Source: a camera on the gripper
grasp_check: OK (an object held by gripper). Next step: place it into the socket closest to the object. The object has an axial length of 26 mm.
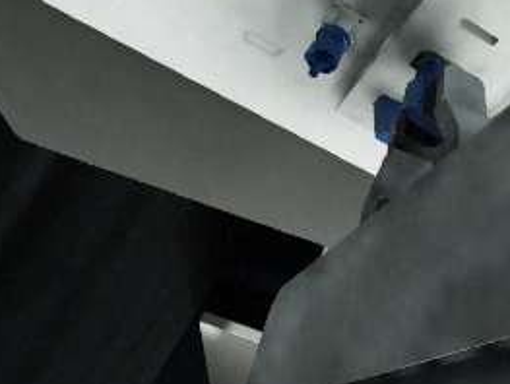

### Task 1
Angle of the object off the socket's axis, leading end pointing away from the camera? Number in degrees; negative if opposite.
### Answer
0.6
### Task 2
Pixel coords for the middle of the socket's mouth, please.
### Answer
(439, 69)
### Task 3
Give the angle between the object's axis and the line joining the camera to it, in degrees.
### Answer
45.3°
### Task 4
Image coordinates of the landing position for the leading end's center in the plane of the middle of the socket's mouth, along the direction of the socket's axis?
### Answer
(439, 69)
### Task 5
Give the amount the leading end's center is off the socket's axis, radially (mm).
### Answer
0.1 mm
